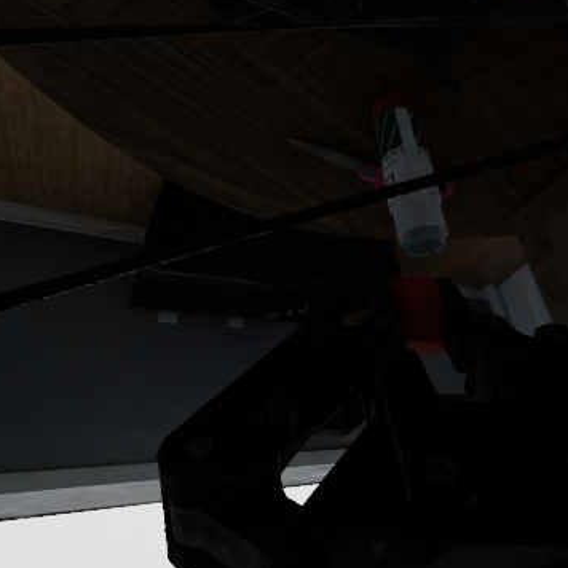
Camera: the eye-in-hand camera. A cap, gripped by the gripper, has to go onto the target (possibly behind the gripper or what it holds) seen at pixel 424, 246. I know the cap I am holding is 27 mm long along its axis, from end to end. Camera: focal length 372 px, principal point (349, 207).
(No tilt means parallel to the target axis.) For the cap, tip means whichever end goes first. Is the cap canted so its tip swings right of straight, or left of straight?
Right
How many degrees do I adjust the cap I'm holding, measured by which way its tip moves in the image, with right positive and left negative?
-4.1°
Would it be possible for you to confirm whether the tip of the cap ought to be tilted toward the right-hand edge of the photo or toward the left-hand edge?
It ought to be tilted toward the left-hand edge.
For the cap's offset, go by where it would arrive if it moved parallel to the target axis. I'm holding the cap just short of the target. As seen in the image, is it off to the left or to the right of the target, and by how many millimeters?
To the left, 10 mm
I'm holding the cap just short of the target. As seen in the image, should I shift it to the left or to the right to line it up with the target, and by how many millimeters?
To the right, 10 mm
